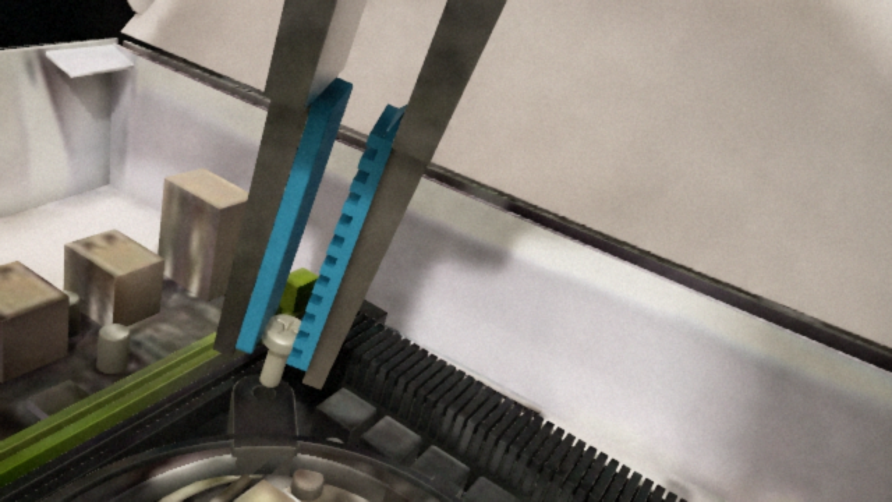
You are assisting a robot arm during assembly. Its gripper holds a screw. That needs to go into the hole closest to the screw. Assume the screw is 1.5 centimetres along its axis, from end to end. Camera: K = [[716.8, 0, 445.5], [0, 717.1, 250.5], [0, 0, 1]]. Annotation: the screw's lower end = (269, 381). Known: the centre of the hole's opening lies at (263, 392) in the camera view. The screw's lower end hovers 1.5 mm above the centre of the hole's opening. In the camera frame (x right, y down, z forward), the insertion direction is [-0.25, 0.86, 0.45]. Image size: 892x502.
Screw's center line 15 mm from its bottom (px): (286, 328)
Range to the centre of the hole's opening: 14.8 cm
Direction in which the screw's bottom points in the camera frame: [-0.35, 0.76, 0.55]
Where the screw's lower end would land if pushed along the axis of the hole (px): (268, 386)
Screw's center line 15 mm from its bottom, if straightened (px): (280, 319)
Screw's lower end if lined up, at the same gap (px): (264, 386)

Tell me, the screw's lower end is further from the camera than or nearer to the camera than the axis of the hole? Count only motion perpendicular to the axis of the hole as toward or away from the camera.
Further

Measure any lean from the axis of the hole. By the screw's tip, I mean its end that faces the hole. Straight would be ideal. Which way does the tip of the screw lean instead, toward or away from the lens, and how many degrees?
Away from the lens, 8°

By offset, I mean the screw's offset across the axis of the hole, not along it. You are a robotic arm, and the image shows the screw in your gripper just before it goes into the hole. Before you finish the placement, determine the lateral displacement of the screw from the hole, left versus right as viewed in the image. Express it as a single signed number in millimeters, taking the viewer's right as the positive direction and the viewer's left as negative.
+0.7 mm

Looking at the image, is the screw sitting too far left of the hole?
No

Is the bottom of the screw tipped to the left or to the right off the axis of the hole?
Left

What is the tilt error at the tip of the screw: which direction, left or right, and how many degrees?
Left, 5°

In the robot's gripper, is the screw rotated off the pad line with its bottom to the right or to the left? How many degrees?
0 degrees
